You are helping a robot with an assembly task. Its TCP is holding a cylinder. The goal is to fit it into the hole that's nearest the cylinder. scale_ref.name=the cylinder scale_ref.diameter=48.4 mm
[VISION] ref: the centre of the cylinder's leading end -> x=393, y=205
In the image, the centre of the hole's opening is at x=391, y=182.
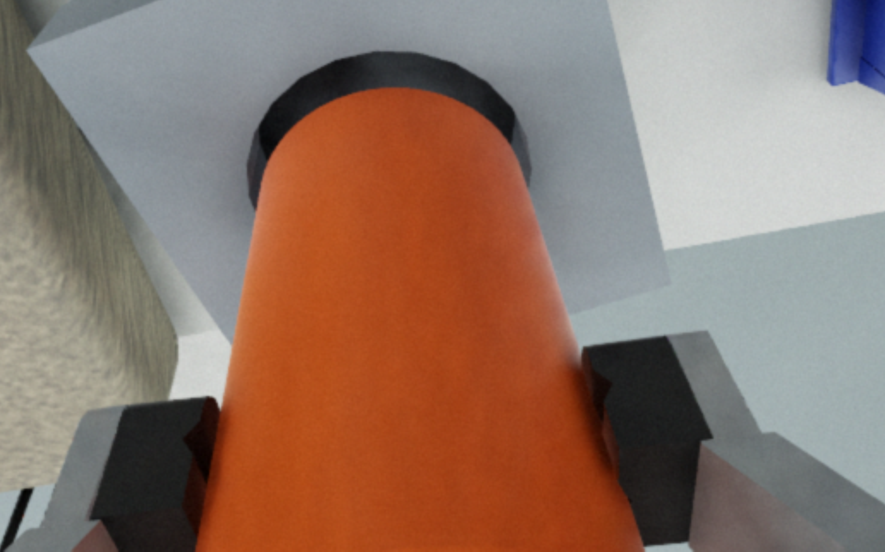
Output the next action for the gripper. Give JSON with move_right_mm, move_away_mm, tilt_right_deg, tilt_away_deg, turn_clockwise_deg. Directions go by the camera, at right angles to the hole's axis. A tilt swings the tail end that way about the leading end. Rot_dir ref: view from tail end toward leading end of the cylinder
{"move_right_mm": -0.3, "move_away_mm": -2.7, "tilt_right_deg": 0, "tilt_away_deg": 1, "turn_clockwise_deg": 0}
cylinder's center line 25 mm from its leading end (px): x=399, y=292
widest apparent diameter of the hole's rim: 284 px
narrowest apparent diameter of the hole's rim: 238 px
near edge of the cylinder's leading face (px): x=386, y=85
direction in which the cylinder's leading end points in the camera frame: [-0.08, -0.56, 0.83]
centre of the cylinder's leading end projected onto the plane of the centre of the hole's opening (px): x=393, y=194
